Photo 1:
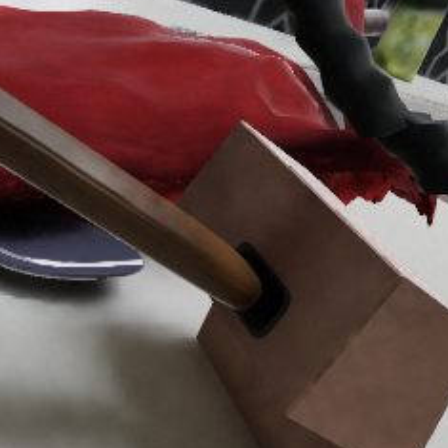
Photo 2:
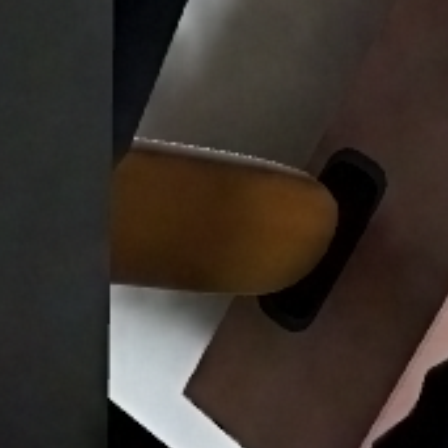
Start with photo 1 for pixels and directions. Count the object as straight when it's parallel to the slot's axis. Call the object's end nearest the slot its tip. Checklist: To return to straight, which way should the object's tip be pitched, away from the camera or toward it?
The tip should be pitched 4.6° toward the camera.

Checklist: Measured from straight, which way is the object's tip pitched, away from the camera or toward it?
The tip is pitched 4.6° away from the camera.

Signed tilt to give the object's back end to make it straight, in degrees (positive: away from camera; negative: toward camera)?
+4.6°

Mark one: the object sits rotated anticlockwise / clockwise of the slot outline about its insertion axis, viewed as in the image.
clockwise

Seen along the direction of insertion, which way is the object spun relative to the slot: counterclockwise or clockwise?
It's spun clockwise.

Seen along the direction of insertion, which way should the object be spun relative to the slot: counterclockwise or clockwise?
It should be spun counterclockwise.
